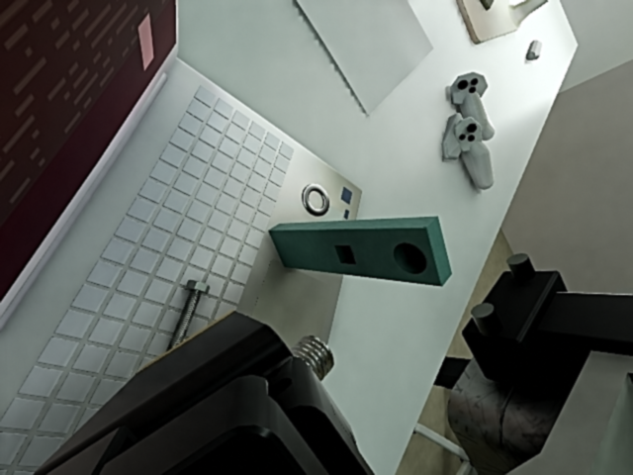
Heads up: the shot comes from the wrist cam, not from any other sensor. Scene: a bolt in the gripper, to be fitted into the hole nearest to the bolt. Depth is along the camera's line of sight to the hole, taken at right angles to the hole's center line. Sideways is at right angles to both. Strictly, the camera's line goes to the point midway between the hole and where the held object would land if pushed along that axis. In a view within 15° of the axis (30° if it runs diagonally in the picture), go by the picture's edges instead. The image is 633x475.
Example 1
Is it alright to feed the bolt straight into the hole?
No. Tilt the bolt's rear end 6 degrees away from the camera, pivoting on its leading end. Then push it straight in.

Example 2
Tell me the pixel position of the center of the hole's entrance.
[409, 258]

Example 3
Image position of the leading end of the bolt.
[319, 350]

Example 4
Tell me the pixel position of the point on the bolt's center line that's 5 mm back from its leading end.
[312, 358]

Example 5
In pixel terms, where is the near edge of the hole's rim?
[419, 248]

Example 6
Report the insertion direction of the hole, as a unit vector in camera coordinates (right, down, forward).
[0.66, -0.46, 0.60]

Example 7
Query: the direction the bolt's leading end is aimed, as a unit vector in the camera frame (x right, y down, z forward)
[0.61, -0.41, 0.68]

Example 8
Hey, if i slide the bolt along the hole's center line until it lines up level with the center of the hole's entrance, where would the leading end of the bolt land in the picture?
[408, 258]
